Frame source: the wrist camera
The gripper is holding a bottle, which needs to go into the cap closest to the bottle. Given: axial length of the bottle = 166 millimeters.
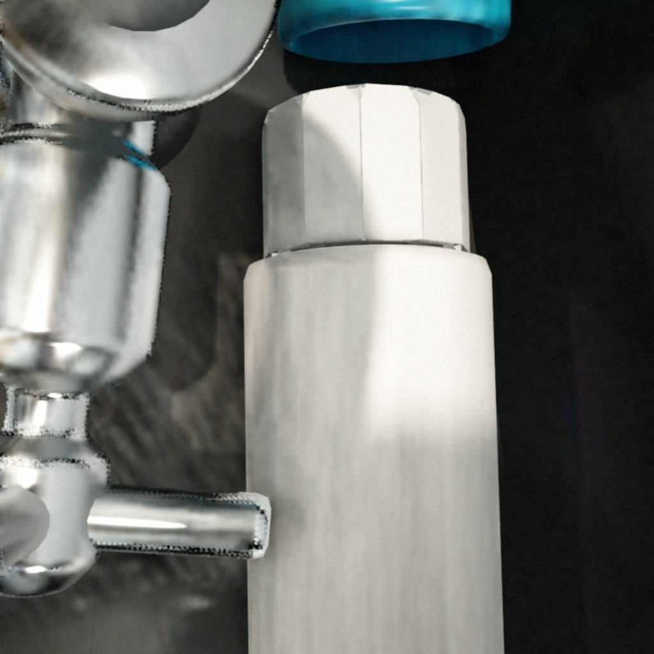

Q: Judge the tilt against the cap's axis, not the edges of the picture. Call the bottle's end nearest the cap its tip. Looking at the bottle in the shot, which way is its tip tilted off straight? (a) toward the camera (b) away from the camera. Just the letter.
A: b
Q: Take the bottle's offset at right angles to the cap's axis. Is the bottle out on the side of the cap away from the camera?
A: No
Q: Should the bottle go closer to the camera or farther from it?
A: Farther
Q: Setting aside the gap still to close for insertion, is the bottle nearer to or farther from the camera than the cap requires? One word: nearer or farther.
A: nearer
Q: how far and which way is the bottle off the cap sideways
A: 5.1 mm left
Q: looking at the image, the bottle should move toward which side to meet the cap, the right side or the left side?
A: the right side
